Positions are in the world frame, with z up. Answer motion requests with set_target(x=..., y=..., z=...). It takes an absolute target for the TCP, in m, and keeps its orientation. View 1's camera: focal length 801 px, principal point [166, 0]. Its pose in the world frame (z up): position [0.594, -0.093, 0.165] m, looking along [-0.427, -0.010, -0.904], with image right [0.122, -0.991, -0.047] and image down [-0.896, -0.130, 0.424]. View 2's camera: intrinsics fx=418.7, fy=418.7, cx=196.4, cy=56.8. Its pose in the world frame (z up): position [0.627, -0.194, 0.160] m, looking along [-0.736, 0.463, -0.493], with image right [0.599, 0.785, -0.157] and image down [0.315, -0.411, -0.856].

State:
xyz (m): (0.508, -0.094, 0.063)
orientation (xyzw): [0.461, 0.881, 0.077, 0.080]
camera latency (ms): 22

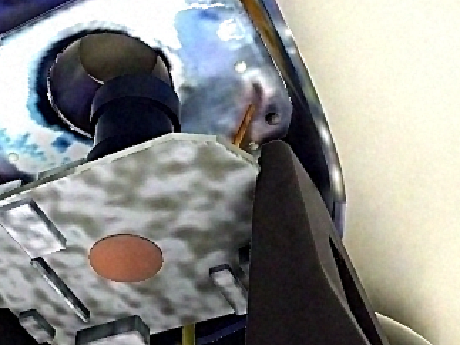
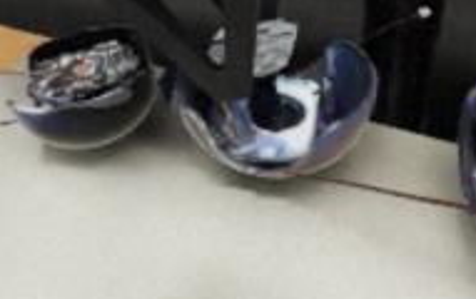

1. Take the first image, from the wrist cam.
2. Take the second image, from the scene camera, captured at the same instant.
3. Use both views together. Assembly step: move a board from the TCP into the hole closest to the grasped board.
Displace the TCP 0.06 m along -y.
set_target(x=0.508, y=-0.154, z=0.063)
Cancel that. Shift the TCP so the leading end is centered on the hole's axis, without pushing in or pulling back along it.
set_target(x=0.507, y=-0.089, z=0.063)
